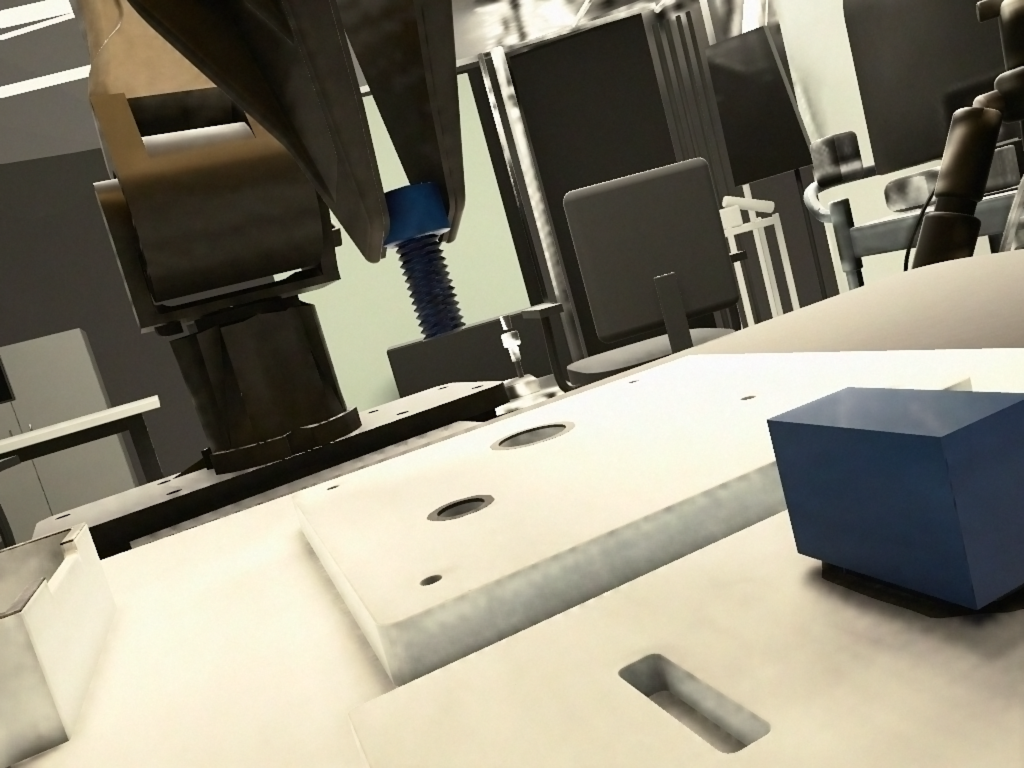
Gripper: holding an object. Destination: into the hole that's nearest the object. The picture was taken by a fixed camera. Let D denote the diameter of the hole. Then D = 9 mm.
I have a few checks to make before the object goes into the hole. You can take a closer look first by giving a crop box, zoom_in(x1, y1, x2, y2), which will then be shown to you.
zoom_in(320, 180, 780, 640)
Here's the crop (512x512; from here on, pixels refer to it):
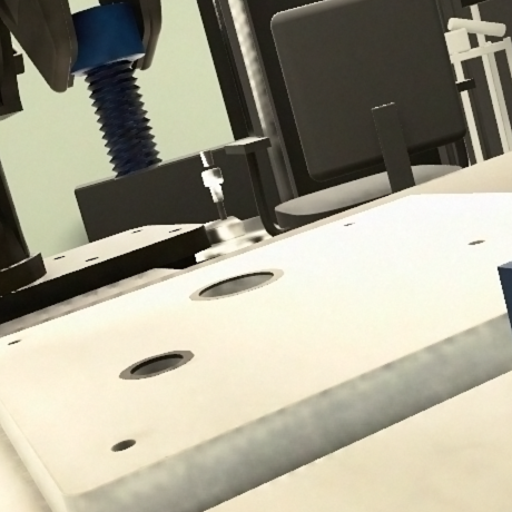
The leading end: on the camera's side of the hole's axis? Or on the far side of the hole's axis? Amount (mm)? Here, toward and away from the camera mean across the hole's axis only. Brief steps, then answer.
Leading end at (139, 172), hole at (156, 364)
Gap along the axis ≈ 31.6 mm
Pushed straight in, it lands at (193, 360)
Its miss has a component of 7.0 px towards the camera
Scale that way ≈ 1.63 px/mm
Offset = 7.0 / 1.63 = 4.3 mm
So: 4.3 mm to the camera's side
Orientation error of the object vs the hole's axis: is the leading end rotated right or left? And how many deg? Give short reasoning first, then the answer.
Leading end at (139, 172)
20 mm back along its center line: (101, 47)
If it were straight, that would be at (103, 46)
The difference has a component of 2.0 px left
At about 6.51 px/mm, that's 2.0 / 6.51 = 0.3 mm
Its back end leans asin(0.3 / 20) = 1° that way, so its leading end points right
So: 1° right
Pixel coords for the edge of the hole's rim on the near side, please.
(158, 371)
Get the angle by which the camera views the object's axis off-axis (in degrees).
88
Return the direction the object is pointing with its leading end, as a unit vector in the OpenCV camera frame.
[0.28, 0.95, 0.11]
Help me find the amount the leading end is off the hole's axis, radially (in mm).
7.3
